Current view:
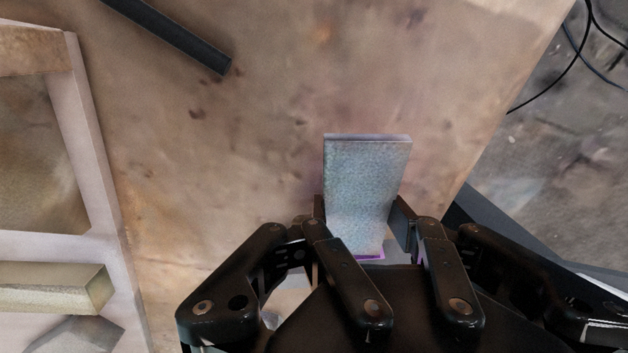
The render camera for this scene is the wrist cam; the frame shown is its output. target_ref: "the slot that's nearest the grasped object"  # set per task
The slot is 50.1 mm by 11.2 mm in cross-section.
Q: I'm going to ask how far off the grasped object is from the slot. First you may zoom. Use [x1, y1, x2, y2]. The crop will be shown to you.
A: [260, 110, 430, 280]
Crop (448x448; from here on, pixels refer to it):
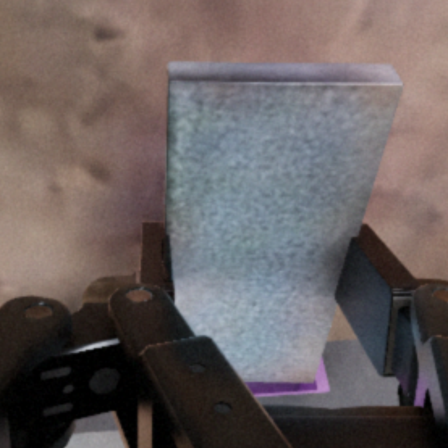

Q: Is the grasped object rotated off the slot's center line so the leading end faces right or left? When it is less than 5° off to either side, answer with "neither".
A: neither

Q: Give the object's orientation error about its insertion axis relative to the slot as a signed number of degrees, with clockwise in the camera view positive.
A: 2°

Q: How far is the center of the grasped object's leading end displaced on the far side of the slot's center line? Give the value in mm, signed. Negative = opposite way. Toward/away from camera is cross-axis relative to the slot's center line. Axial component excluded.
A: -0.2

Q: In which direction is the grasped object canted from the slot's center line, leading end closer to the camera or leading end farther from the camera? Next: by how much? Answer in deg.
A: Closer, 12°

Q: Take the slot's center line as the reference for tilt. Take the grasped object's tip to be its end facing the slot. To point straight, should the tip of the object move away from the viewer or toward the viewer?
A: away
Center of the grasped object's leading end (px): (236, 371)
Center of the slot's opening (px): (235, 378)
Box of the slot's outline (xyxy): [156, 356, 317, 400]
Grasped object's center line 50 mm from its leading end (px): (254, 264)
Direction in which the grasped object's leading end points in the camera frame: [0.00, 0.76, 0.65]
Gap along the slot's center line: 6.0 mm
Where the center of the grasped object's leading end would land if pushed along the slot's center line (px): (235, 378)
